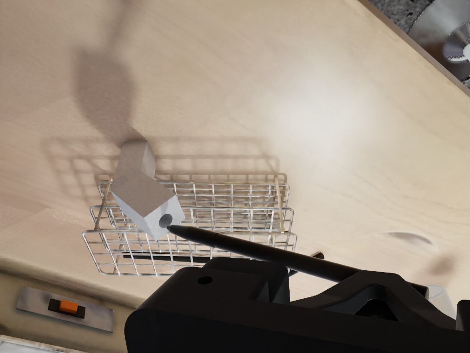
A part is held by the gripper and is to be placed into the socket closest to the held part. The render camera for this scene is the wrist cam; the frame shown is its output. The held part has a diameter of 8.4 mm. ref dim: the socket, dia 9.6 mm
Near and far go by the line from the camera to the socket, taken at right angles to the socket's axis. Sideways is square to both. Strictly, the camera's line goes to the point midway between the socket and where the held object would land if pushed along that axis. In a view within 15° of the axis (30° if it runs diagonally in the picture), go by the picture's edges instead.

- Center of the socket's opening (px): (165, 220)
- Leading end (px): (167, 227)
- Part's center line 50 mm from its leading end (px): (230, 244)
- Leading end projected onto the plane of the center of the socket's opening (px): (163, 224)
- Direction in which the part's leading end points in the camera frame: [-0.76, -0.09, 0.64]
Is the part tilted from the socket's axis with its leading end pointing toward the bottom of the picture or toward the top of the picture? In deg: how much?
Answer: Down, 15 deg
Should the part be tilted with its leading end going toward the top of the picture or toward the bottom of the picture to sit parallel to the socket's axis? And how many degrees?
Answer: Up, 15 deg
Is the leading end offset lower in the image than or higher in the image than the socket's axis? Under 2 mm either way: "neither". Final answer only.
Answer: Lower
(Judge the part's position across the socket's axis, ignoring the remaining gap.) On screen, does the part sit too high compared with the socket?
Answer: No
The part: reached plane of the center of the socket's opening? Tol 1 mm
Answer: No
